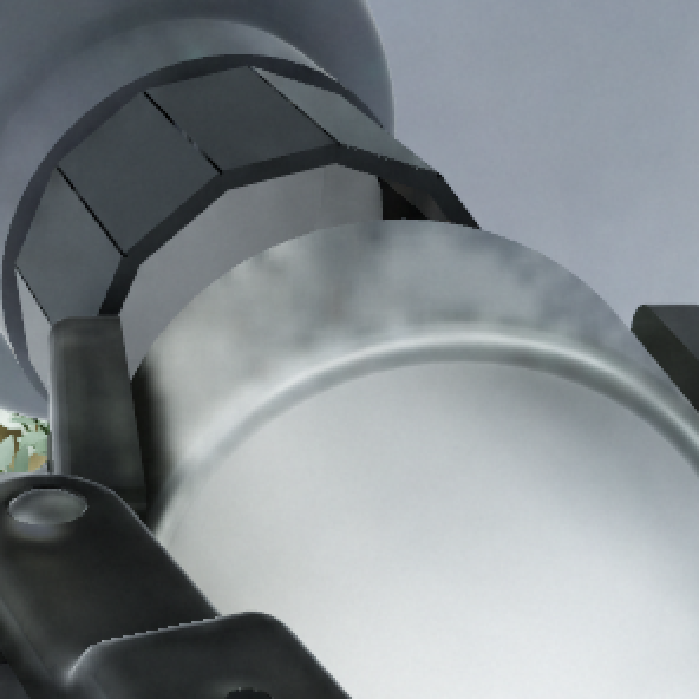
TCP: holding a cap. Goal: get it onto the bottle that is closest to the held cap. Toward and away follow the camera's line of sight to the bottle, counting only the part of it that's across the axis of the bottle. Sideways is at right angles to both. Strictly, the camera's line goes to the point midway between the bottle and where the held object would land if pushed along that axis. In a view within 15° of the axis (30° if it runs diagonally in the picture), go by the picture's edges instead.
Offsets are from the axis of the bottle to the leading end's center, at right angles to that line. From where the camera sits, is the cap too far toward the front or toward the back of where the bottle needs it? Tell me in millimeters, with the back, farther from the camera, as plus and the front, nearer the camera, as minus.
+5.5 mm

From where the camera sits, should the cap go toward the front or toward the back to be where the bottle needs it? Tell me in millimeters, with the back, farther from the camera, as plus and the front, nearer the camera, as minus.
-5.5 mm

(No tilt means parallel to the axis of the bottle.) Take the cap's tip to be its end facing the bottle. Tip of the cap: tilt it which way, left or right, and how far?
9° to the left

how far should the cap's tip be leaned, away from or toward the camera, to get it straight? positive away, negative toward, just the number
-15°

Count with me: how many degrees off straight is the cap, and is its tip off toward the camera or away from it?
15 degrees, away from the camera.
